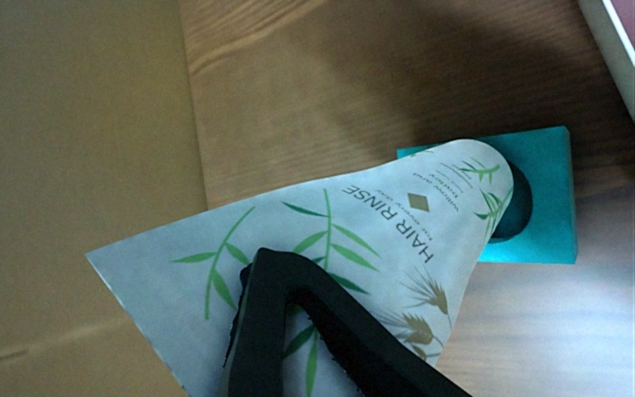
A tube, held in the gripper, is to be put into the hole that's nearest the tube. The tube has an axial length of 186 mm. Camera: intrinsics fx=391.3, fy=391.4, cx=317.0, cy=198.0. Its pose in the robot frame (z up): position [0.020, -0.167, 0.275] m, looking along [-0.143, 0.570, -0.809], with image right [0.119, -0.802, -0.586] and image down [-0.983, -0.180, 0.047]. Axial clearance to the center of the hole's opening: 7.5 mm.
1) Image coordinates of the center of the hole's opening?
(482, 199)
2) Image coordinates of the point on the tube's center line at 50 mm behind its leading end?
(434, 205)
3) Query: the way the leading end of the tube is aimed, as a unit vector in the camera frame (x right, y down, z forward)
[0.59, -0.24, 0.77]
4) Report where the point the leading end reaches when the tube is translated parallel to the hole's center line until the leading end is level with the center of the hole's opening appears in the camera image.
(469, 182)
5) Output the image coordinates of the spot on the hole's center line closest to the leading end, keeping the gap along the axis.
(479, 200)
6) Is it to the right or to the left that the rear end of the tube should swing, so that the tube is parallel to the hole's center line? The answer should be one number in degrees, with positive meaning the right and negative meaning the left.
0.8
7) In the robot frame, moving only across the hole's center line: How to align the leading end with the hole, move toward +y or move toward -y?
-y
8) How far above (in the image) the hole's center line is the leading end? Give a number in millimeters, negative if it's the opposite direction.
9.3
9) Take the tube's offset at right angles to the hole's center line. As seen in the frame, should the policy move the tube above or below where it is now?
Below
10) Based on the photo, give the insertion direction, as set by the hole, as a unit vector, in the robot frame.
[0.00, 0.00, -1.00]
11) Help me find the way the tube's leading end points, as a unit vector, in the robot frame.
[0.20, 0.01, -0.98]
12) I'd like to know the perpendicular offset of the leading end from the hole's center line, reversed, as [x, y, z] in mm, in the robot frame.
[-8.2, -8.4, 0.0]
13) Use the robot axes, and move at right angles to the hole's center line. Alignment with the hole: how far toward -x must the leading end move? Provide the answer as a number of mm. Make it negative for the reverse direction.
8.2
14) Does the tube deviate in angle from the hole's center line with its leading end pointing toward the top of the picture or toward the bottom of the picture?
up
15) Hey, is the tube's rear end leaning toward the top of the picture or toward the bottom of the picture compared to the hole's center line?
down
